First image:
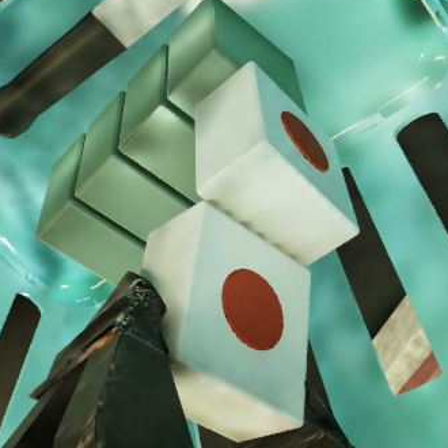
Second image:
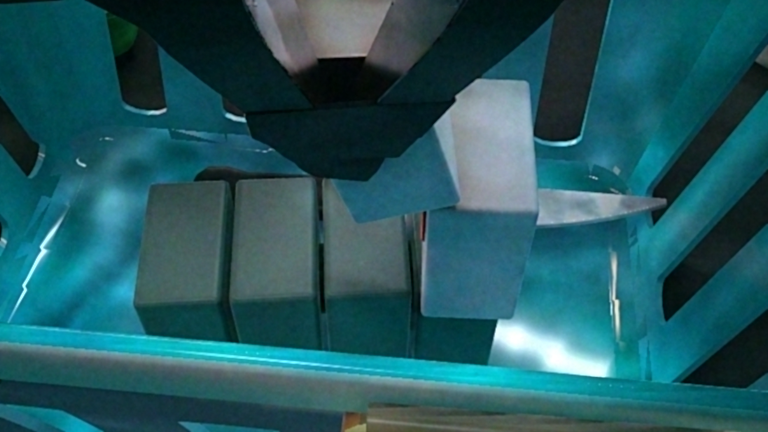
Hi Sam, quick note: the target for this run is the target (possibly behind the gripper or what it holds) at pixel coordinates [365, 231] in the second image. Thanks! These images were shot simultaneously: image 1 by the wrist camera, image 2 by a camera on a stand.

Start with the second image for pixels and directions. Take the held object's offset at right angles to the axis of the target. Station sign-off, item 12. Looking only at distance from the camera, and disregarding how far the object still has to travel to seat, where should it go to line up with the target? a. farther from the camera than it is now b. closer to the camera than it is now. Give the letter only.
a

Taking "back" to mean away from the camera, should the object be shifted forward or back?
back

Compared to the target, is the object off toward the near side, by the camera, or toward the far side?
Toward the near side, 7 mm.

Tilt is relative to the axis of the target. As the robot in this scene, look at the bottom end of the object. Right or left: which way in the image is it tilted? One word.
right

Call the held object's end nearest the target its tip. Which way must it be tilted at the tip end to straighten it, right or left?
left

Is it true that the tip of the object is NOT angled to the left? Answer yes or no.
yes

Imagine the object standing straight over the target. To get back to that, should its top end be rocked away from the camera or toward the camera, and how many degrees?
Away from the camera, 4 degrees.

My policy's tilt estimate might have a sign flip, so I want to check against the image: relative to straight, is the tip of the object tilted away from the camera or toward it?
The tip is tilted away from the camera.

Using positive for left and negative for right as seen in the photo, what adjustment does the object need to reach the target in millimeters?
+8 mm

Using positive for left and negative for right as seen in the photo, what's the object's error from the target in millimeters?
-8 mm
